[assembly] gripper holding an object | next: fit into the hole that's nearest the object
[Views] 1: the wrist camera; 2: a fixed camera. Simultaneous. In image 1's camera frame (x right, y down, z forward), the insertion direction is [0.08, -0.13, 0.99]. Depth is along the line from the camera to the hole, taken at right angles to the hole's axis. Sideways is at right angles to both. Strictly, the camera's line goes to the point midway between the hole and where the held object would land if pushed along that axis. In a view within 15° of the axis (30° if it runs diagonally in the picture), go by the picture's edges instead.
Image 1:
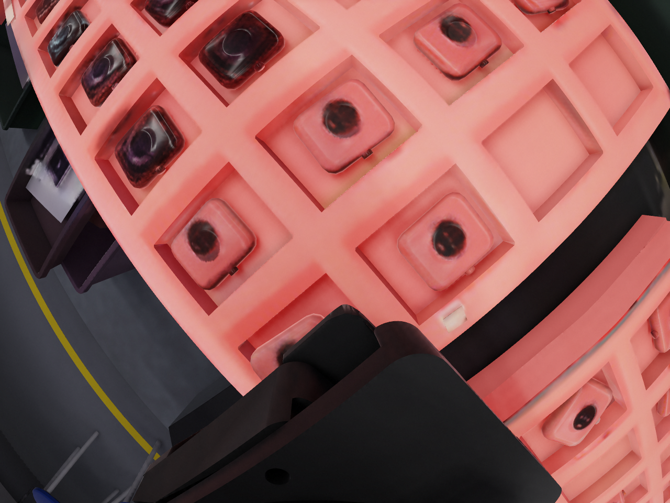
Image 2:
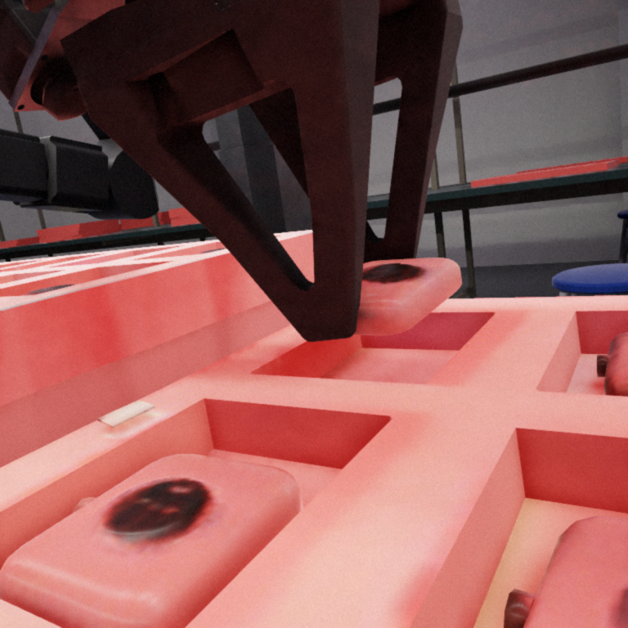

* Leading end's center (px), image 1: (303, 360)
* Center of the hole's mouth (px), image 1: (311, 349)
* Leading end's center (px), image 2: (383, 307)
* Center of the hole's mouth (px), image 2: (382, 340)
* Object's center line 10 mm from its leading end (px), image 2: (376, 273)
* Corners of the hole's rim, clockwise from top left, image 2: (247, 374), (355, 313), (497, 312), (426, 384)
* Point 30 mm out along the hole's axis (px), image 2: (369, 233)
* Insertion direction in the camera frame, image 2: [0.14, 0.97, 0.21]
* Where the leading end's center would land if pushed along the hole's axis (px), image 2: (386, 337)
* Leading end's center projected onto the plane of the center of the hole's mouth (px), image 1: (306, 352)
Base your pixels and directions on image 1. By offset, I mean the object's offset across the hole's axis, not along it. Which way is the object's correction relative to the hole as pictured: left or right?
Right
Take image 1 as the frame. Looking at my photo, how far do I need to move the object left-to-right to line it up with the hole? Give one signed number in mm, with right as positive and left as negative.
+1 mm
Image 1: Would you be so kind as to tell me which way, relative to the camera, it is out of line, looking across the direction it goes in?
Away from the camera
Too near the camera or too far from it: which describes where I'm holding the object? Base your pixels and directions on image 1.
Too far from it.
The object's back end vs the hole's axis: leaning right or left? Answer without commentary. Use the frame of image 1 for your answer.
Right
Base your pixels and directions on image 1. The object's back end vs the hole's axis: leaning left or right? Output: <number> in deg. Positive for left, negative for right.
-3.6
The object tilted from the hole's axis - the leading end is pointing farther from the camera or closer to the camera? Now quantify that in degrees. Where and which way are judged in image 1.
5.0 deg farther
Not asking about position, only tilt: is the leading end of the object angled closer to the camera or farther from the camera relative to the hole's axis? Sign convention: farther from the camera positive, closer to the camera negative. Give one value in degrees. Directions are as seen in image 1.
5.0
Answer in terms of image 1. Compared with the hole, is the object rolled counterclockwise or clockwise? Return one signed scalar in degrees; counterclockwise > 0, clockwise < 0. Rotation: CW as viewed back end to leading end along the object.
-6.4
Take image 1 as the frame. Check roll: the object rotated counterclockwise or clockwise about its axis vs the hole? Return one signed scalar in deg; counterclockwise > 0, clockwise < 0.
-6.4
